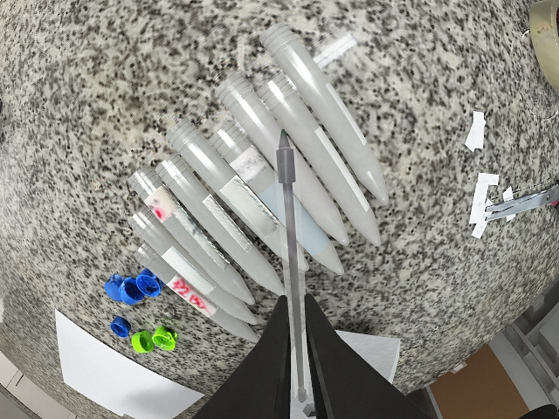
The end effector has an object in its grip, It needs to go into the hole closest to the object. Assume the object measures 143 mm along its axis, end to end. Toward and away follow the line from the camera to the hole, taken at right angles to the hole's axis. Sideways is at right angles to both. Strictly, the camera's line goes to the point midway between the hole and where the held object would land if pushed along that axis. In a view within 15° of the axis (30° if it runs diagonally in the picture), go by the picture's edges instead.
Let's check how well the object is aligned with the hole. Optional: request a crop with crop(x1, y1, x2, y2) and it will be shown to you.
crop(270, 319, 370, 419)
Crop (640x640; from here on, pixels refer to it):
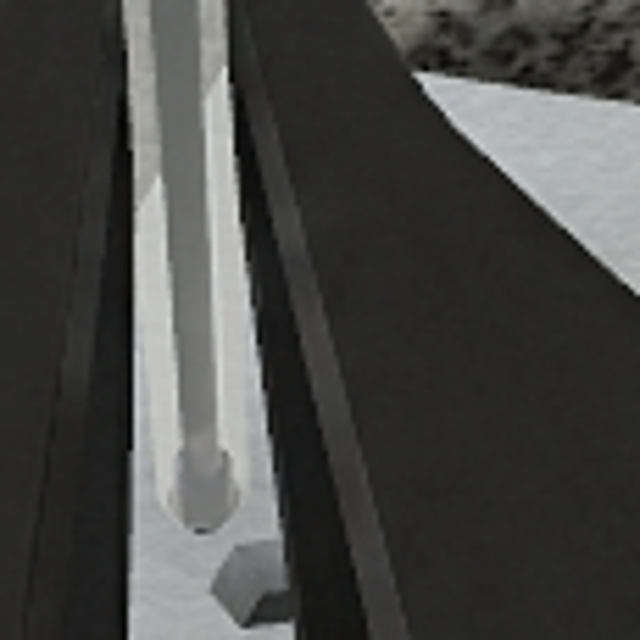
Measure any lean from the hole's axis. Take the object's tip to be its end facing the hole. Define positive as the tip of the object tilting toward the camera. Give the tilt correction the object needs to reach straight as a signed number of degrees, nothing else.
-2
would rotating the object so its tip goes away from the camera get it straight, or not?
yes
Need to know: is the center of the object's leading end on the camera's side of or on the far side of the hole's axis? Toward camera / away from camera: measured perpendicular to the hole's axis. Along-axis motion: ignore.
Far side
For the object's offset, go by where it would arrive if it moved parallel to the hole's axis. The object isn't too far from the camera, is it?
Yes, it is.
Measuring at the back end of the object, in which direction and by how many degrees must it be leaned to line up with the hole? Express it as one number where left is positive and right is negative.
+12°
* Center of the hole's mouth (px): (266, 582)
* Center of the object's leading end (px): (204, 508)
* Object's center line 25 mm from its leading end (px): (195, 360)
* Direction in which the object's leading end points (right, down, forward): [0.08, 0.96, 0.27]
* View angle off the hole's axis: 25°
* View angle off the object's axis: 31°
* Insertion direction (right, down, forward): [0.28, 0.89, 0.35]
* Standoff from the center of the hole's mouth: 14 mm
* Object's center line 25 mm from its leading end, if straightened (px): (137, 390)
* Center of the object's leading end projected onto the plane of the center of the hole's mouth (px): (234, 560)
